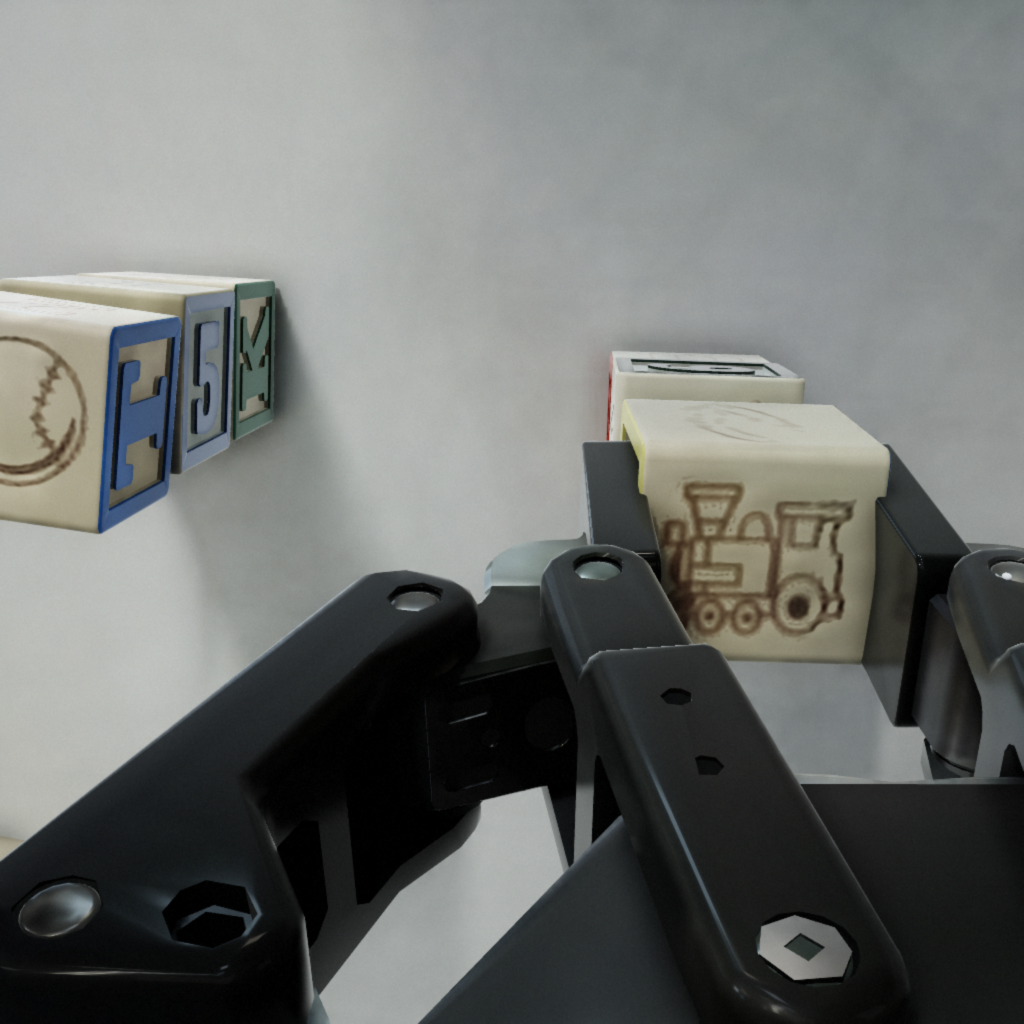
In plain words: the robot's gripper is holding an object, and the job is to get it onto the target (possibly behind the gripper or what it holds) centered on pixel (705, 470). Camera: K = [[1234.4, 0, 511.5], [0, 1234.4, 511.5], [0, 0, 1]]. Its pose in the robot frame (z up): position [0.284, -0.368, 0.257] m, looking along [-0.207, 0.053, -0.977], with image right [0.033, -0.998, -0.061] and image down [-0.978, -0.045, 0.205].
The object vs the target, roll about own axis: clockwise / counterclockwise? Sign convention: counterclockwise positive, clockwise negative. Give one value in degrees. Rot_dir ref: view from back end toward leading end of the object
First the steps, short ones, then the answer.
Across its leading end, its midline runs from (616, 492) to (822, 498)
Matched to the target, that would run from (616, 492) to (822, 498)
So it's rolled about 0°
=> 0

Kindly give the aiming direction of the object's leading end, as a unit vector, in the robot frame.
[0.08, 0.06, -0.99]

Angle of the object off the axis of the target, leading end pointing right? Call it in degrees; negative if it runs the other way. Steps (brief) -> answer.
Leading end at (719, 495)
20 mm back along its center line: (745, 537)
If it were straight, that would be at (735, 525)
The difference has a component of 9.7 px right
At about 7.82 px/mm, that's 9.7 / 7.82 = 1.2 mm
Its back end leans asin(1.2 / 20) = 3° that way, so its leading end points left
=> -3

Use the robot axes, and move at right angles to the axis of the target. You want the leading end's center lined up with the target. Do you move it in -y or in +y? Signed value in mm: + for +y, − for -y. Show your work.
Move right ≈ -0.2 mm, along [0.03, -1.00, 0.00]
Move down in the image ≈ -0.2 mm, along [-1.00, -0.03, 0.00]
y: -0.2 × -1.0 + -0.2 × -0.03 = 0.2 mm
=> 0.2

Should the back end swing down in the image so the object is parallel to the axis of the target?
No

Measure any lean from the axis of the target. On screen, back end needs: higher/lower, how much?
Higher, 5°

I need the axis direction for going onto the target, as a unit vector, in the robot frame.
[0.00, 0.00, -1.00]

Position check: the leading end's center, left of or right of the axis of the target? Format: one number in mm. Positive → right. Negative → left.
0.2

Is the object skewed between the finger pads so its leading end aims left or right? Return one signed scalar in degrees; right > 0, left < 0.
0

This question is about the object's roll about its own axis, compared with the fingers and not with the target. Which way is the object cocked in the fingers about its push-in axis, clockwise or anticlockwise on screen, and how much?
clockwise, 2°

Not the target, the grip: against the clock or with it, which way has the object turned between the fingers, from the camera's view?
with

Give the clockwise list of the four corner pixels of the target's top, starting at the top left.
(616, 370), (807, 378), (791, 566), (607, 558)

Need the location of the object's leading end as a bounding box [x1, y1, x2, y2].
[611, 396, 833, 590]

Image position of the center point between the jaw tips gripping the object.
(729, 510)

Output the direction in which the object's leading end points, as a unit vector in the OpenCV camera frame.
[0.00, -0.28, 0.96]

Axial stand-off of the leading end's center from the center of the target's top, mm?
Hard to tell from nearly end-on: probably 14 to 35 mm. A look from the side would help.

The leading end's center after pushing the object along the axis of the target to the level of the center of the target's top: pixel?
(706, 471)
